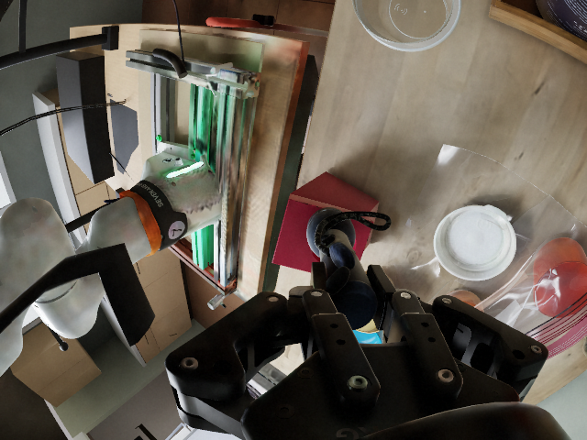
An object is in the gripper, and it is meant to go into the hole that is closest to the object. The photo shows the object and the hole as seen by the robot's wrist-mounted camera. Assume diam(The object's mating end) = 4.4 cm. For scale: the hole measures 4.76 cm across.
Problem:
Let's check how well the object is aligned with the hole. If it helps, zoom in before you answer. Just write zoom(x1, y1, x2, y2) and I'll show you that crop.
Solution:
zoom(240, 140, 450, 350)
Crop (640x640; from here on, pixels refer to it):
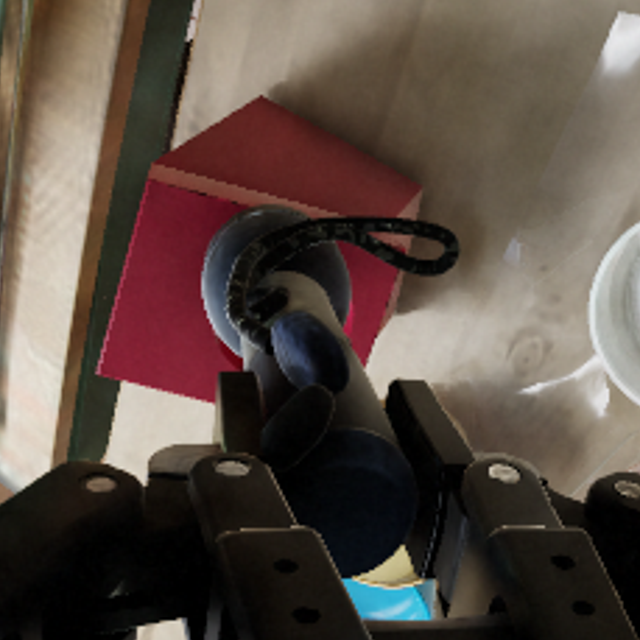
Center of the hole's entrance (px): (283, 317)
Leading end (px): (270, 269)
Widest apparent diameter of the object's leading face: 134 px
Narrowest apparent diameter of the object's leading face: 130 px
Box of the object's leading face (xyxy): [204, 203, 337, 333]
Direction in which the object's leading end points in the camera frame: [0.03, -0.23, 0.97]
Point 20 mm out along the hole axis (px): (289, 337)
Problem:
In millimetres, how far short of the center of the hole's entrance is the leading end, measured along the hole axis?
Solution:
Can't tell exactly from this far: probably 0 to 31 mm. A closer look would help.
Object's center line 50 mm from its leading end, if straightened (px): (286, 321)
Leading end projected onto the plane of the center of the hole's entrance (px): (267, 259)
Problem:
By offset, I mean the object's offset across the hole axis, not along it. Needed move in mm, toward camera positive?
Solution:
-21 mm
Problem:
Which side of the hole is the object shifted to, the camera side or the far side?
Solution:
The camera side, 21 mm.
